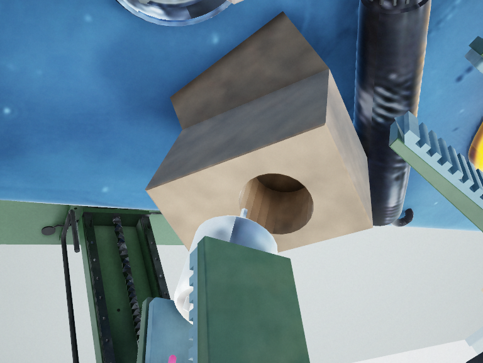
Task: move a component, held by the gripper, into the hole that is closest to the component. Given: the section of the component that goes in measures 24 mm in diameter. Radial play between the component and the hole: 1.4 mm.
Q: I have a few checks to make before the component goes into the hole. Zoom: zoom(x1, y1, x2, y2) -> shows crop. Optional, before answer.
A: zoom(120, 50, 350, 280)
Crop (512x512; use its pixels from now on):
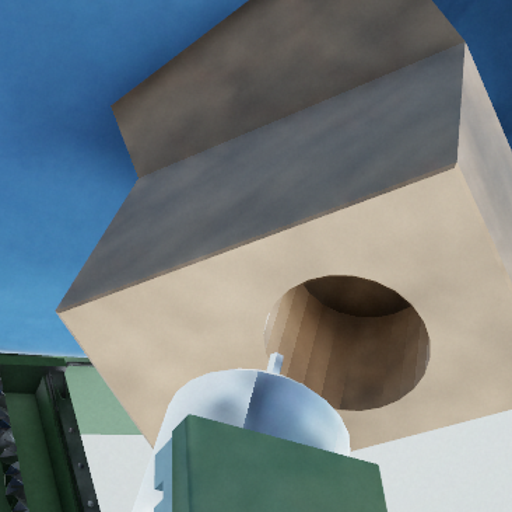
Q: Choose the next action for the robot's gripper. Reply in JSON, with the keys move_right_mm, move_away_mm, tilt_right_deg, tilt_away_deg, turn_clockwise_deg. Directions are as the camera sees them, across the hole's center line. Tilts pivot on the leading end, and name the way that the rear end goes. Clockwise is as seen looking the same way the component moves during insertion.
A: {"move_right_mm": 9.5, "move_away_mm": 9.5, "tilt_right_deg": -1, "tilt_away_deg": -8, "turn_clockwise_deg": 0}
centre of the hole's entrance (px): (345, 345)
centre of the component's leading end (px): (277, 357)
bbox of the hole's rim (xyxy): [263, 275, 430, 411]
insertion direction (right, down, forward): [0.18, -0.55, 0.82]
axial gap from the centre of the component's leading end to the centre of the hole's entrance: 19 mm
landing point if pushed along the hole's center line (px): (298, 283)
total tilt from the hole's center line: 8.3°
